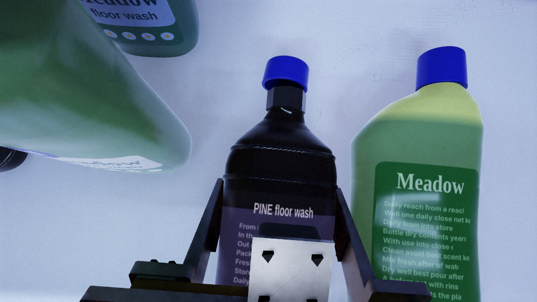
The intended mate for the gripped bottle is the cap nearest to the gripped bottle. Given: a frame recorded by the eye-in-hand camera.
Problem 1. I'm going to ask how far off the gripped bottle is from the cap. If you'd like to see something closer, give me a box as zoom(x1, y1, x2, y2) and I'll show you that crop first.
zoom(180, 0, 370, 190)
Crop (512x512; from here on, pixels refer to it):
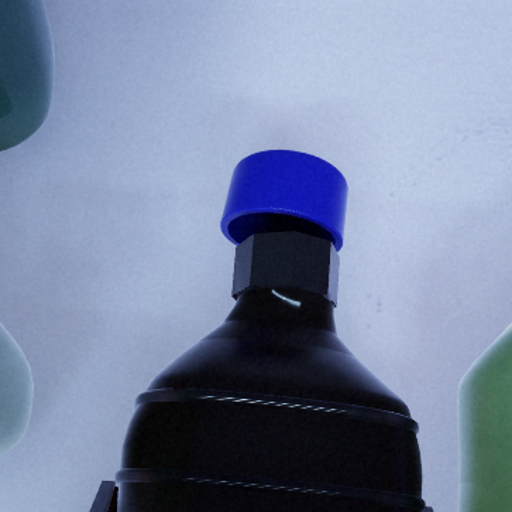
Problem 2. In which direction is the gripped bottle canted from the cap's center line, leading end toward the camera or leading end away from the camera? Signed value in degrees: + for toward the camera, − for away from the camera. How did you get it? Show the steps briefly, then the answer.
If it were straight, the gripped bottle would be seen about 68° from end-on
It's seen about 68° from end-on
Its rear end leans 68 - 68 = 0°
Answer: 0
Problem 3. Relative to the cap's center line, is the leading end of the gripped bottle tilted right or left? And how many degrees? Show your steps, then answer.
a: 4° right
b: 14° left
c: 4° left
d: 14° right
Leading end at [287, 251]
50 mm back along its center line: [272, 441]
If it were straight, that would be at [256, 439]
The difference has a component of 15.4 px right
At about 4.01 px/mm, that's 15.4 / 4.01 = 3.8 mm
Its rear end leans asin(3.8 / 50) = 4° that way, so its leading end points left
Answer: c
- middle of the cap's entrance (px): [280, 237]
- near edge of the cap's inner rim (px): [284, 213]
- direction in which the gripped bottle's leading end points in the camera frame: [0.09, -0.98, 0.17]
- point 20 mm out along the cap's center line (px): [268, 309]
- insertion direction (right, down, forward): [0.17, -0.97, 0.17]
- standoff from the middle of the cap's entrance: 3.8 mm
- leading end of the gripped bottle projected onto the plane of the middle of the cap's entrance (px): [290, 238]
